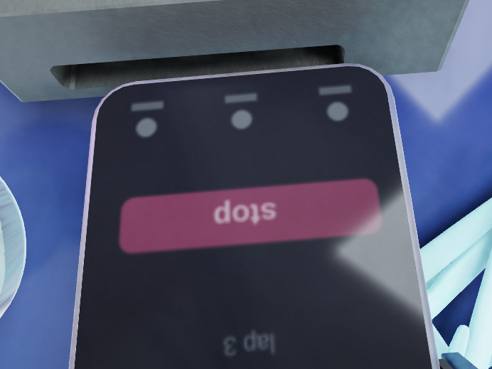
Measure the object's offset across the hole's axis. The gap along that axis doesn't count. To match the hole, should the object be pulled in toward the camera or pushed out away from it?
Pushed out

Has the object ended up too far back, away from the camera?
No

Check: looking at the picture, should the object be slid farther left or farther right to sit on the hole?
Farther left

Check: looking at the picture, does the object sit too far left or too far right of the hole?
Too far right

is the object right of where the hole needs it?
yes
